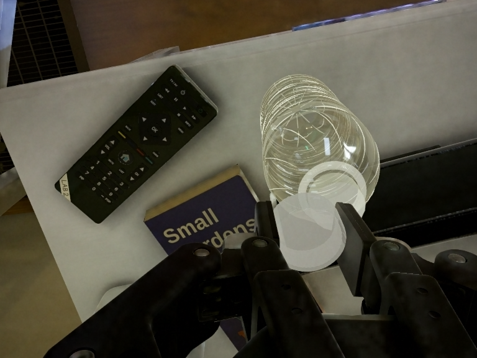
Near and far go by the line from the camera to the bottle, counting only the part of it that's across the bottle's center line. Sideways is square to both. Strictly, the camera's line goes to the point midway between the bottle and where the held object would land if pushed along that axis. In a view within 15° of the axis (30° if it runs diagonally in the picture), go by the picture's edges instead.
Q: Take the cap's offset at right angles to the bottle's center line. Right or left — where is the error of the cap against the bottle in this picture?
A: Left
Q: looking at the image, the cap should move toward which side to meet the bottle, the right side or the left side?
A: the right side
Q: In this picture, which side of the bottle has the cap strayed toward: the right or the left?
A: It has strayed toward the left.
